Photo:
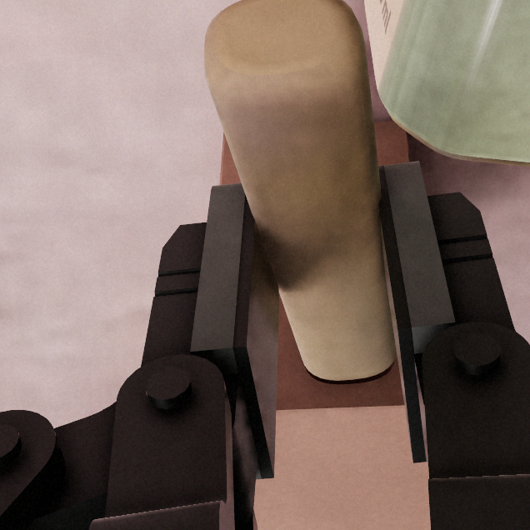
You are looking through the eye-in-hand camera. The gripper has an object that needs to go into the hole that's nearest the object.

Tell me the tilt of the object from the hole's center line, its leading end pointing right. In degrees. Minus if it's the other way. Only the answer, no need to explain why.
2.8

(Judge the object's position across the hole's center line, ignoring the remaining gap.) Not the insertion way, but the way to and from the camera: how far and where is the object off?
10.7 mm too close to the camera

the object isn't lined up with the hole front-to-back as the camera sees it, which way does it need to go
back, away from the camera

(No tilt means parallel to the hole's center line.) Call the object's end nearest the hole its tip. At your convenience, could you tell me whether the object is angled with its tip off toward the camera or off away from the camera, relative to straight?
Away

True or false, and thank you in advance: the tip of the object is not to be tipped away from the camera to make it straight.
True

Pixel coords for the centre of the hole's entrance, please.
[348, 354]

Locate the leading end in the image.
[349, 347]

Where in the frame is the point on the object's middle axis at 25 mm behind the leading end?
[338, 297]

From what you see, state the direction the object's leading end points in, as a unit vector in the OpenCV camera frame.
[0.12, 0.51, 0.85]

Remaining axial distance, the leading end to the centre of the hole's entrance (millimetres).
16.9 mm

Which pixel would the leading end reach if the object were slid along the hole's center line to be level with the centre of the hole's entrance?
[353, 399]

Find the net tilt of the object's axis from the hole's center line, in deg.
17.4
